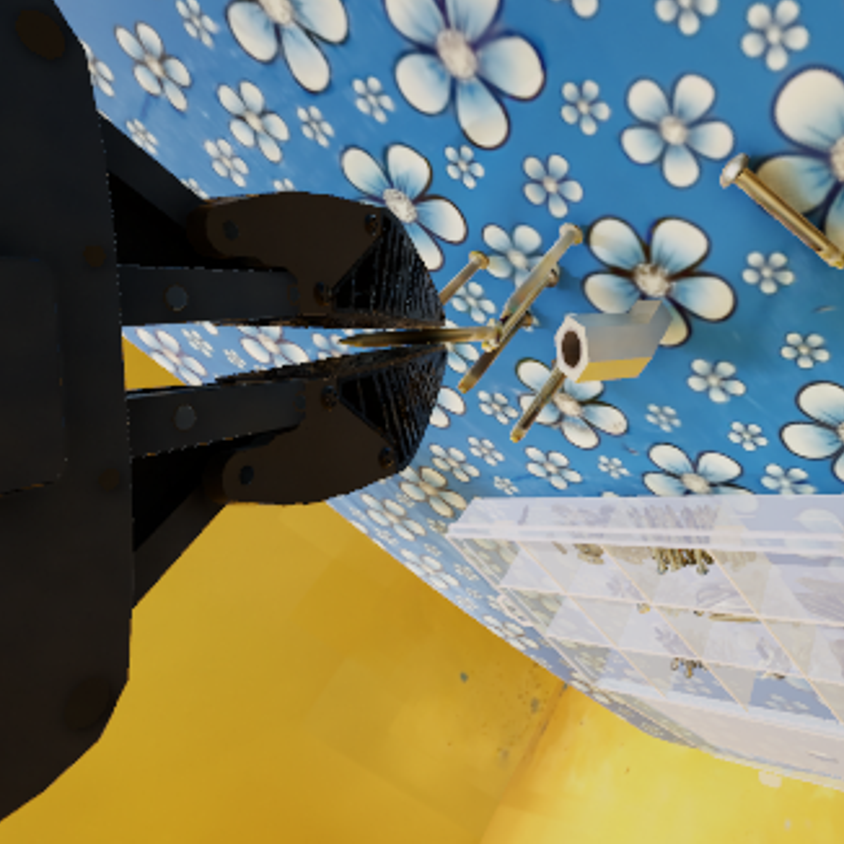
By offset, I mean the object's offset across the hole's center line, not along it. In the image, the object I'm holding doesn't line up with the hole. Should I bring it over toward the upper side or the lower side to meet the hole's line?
lower
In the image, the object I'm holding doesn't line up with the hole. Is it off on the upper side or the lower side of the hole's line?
upper
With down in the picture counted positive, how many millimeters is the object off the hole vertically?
-7.1 mm
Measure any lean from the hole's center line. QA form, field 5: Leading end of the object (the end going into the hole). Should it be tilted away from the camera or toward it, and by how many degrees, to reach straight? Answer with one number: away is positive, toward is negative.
4.1°
